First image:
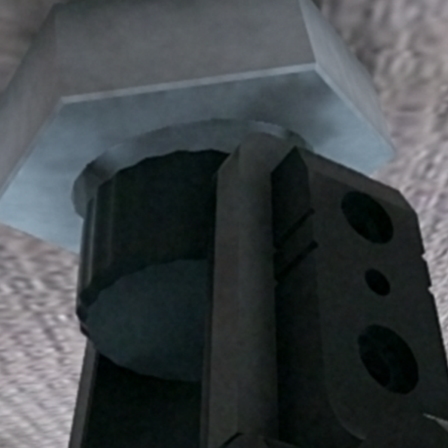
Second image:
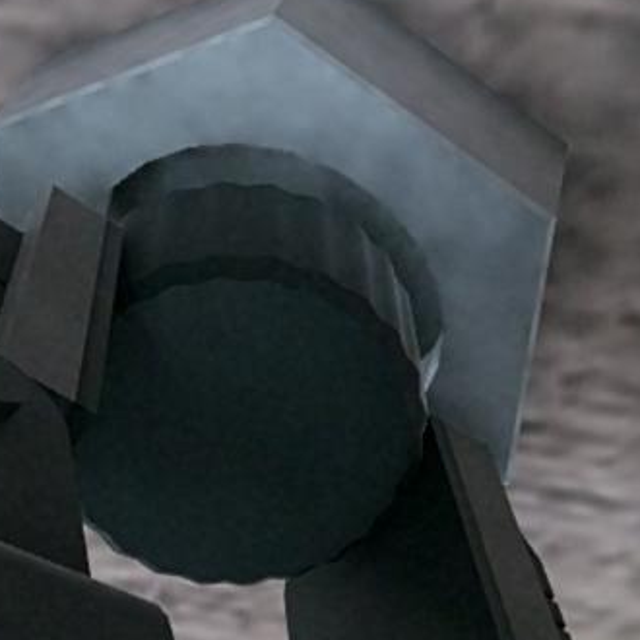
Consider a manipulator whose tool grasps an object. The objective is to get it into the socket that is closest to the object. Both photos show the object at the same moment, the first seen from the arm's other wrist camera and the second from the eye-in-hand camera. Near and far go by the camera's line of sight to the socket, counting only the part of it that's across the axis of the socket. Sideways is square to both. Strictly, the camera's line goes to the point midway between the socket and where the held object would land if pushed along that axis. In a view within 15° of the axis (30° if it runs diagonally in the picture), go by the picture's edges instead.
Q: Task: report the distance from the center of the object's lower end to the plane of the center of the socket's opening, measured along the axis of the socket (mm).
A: 6 mm
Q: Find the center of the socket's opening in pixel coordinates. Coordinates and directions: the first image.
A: [196, 186]
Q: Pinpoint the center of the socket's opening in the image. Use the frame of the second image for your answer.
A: [254, 312]
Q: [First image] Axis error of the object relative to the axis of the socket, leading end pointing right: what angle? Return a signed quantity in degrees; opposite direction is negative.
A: 7
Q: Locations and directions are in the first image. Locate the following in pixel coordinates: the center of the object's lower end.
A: [199, 228]
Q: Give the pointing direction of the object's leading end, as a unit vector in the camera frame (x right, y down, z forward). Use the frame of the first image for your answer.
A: [-0.04, -0.70, 0.71]
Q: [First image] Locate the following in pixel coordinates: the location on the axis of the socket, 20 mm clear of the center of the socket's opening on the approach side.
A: [219, 324]
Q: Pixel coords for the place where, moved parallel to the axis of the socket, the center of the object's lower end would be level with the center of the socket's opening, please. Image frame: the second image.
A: [253, 308]
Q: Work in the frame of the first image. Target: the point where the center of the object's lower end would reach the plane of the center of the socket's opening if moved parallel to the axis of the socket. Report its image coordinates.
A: [192, 187]
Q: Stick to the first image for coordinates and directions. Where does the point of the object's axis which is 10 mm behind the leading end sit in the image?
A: [200, 290]
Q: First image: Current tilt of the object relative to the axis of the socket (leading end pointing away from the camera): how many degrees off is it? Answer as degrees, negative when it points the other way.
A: 14
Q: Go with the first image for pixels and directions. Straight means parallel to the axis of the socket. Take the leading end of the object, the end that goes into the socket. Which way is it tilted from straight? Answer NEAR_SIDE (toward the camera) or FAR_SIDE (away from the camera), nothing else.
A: FAR_SIDE
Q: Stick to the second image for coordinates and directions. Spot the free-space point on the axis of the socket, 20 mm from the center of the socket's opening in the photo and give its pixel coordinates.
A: [195, 446]
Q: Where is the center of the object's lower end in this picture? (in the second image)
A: [236, 346]
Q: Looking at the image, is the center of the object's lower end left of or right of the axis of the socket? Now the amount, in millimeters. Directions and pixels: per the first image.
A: left, 1 mm
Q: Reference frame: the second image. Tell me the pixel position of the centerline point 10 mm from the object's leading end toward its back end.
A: [235, 404]
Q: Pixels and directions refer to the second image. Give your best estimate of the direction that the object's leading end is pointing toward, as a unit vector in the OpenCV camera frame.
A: [-0.04, -0.42, 0.91]
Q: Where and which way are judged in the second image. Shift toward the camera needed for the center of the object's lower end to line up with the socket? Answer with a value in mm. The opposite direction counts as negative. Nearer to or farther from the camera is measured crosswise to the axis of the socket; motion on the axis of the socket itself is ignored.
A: 0
